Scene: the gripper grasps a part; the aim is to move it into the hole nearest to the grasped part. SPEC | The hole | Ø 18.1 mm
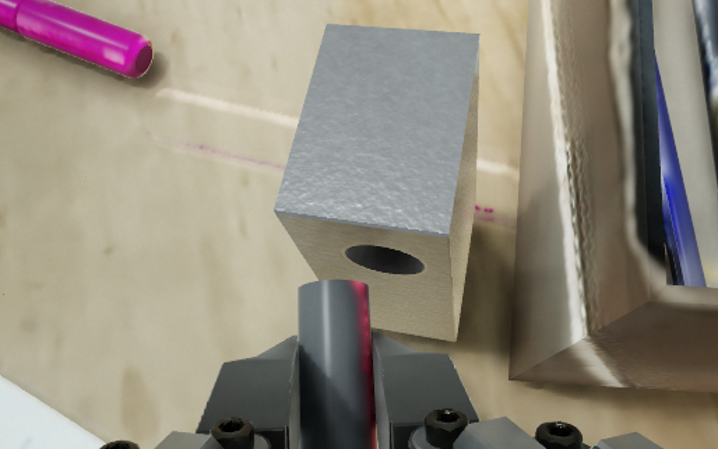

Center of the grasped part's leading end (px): (332, 288)
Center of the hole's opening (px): (384, 260)
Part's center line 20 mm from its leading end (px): (336, 386)
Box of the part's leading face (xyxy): [297, 279, 368, 297]
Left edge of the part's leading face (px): (297, 289)
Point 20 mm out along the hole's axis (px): (366, 349)
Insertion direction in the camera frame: [0.21, -0.88, 0.42]
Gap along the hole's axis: 9.4 mm
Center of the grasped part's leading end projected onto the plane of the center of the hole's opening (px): (342, 247)
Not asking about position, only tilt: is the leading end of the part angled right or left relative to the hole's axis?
Left
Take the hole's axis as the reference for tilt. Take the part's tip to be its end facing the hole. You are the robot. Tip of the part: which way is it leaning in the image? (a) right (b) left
b
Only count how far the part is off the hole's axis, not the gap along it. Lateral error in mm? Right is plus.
-9.8 mm
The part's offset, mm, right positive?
-9.8 mm
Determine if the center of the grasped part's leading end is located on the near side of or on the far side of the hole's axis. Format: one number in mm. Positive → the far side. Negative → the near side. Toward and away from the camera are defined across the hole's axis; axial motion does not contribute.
-2.5
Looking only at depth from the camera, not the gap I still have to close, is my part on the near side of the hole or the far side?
It's on the near side.
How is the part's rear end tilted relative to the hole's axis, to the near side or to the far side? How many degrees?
Far side, 1 degree
